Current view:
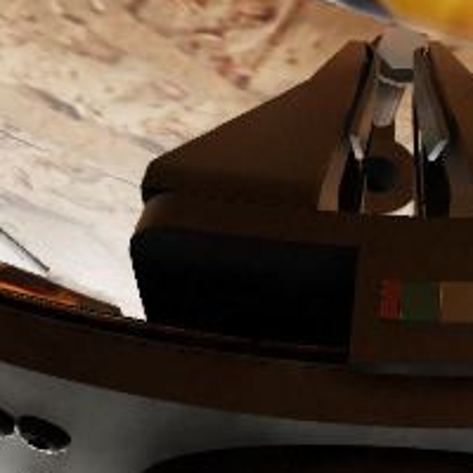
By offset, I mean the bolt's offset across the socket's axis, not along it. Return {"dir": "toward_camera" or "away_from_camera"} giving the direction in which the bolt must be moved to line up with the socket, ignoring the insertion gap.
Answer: {"dir": "toward_camera"}

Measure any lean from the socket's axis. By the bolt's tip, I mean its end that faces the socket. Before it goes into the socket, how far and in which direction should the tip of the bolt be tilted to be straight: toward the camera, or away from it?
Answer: 8° away from the camera

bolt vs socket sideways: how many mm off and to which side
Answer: 4.1 mm, left

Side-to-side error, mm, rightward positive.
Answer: -4.1 mm
